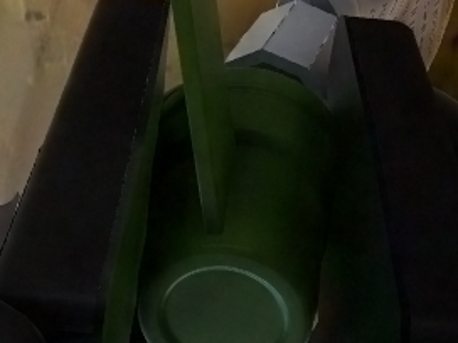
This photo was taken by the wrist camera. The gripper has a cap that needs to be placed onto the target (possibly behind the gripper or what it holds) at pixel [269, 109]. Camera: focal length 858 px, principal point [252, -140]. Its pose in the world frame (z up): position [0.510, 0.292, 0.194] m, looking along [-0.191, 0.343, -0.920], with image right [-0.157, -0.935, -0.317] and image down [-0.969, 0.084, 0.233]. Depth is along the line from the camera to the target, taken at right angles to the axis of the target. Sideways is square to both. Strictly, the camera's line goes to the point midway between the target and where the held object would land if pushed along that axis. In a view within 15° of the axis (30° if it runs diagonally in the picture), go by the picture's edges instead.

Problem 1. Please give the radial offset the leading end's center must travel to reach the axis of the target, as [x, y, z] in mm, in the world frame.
[1.9, -1.2, 0.0]

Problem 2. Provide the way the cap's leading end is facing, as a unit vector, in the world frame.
[0.08, 0.22, -0.97]

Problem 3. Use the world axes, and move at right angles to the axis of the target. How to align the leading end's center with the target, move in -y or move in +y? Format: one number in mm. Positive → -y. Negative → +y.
1.2

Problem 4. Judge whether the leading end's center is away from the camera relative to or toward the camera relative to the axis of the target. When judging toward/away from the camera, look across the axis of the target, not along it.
away

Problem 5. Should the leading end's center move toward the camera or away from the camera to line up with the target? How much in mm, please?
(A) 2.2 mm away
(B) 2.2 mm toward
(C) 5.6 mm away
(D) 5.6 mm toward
B

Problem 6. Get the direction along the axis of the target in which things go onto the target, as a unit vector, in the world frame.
[0.00, 0.00, -1.00]
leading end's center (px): [247, 149]
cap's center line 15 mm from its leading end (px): [228, 268]
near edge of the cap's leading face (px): [290, 74]
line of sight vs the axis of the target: 35°
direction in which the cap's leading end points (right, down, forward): [0.09, -0.29, 0.95]
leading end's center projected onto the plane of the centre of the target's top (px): [261, 126]
